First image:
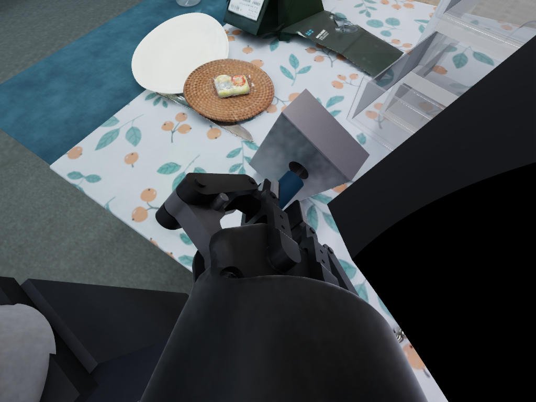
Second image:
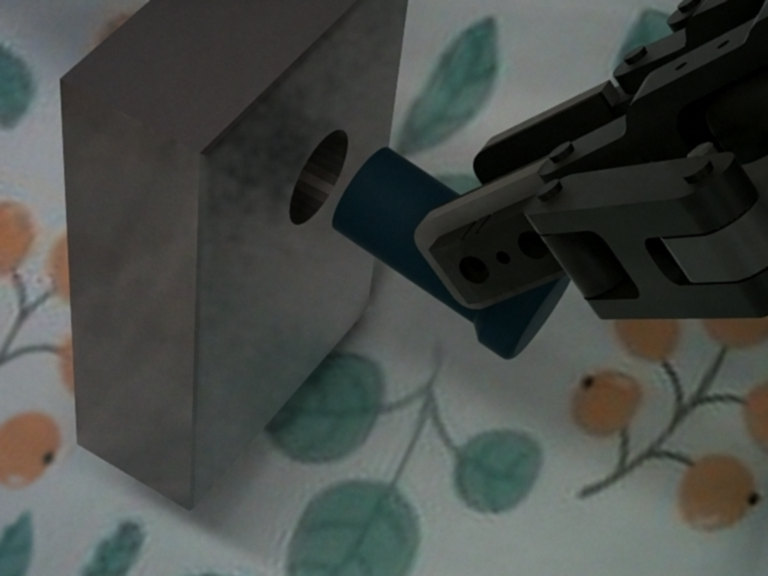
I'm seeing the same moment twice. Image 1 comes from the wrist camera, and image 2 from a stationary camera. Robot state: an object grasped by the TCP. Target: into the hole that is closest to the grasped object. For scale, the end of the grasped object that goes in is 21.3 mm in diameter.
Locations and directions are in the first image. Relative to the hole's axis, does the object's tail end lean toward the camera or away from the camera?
Away
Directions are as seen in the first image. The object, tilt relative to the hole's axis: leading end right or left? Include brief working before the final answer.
Leading end at (295, 178)
20 mm back along its center line: (281, 193)
If it were straight, that would be at (282, 193)
The difference has a component of 0.9 px left
At about 1.06 px/mm, that's 0.9 / 1.06 = 0.8 mm
Its tail end leans asin(0.8 / 20) = 2° that way, so its leading end points right
Answer: Right
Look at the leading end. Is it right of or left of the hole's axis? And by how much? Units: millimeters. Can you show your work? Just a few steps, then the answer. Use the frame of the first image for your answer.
Leading end at (295, 178), hole at (298, 170)
Gap along the axis ≈ 8.9 mm
Pushed straight in, it lands at (300, 172)
Its miss has a component of 2.7 px right
Scale that way ≈ 1.02 px/mm
Offset = 2.7 / 1.02 = 2.6 mm
Answer: Right, 2.6 mm
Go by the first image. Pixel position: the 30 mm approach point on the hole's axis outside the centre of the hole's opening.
(280, 192)
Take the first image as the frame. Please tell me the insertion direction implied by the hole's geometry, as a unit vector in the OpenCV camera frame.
[0.62, -0.72, 0.33]
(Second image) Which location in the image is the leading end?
(360, 187)
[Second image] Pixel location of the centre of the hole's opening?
(319, 177)
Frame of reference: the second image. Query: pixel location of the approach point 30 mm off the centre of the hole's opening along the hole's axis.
(436, 238)
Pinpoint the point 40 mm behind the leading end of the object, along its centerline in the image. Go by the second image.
(511, 289)
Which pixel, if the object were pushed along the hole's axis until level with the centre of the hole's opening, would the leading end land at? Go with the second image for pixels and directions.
(325, 169)
